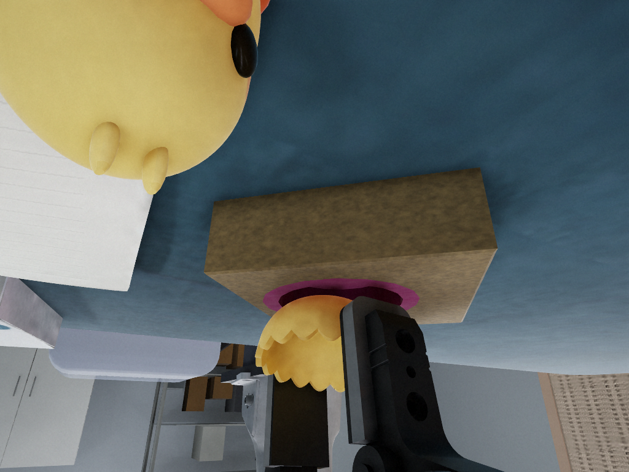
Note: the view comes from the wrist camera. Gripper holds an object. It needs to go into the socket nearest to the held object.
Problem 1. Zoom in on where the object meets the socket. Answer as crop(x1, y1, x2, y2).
crop(200, 172, 500, 472)
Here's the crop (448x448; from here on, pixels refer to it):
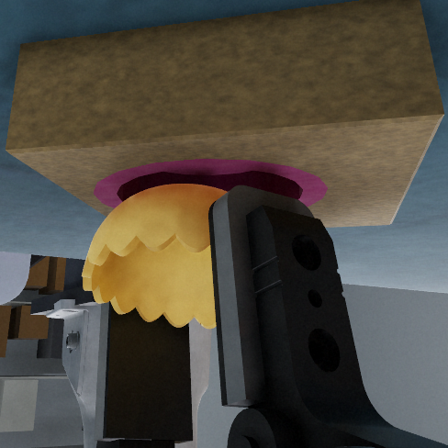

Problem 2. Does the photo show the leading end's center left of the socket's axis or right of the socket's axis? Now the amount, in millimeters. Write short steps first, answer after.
Leading end at [190, 210], socket at [209, 196]
Gap along the axis ≈ 3.7 mm
Pushed straight in, it lands at [190, 195]
Its miss has a component of 18.5 px left
Scale that way ≈ 4.05 px/mm
Offset = 18.5 / 4.05 = 4.6 mm
Final answer: left, 4.6 mm

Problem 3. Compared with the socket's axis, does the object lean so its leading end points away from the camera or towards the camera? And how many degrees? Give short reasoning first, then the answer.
If it were straight, the object would be seen about 76° from end-on
It's seen about 61° from end-on
Its tail end leans 76 - 61 = 15° towards the camera, so its leading end points away from the camera
Final answer: away, 15°

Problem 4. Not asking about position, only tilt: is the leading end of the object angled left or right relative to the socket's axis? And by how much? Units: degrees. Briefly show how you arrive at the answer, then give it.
Leading end at [190, 210]
20 mm back along its center line: [185, 291]
If it were straight, that would be at [191, 297]
The difference has a component of 5.2 px left
At about 4.45 px/mm, that's 5.2 / 4.45 = 1.2 mm
Its tail end leans asin(1.2 / 20) = 3° that way, so its leading end points right
Final answer: right, 3°

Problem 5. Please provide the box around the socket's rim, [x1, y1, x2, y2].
[117, 167, 301, 217]

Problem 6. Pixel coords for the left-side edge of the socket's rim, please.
[117, 196]

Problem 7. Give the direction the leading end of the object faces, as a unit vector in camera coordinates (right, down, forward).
[0.08, -0.76, 0.65]

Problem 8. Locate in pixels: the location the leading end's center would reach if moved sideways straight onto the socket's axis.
[209, 210]
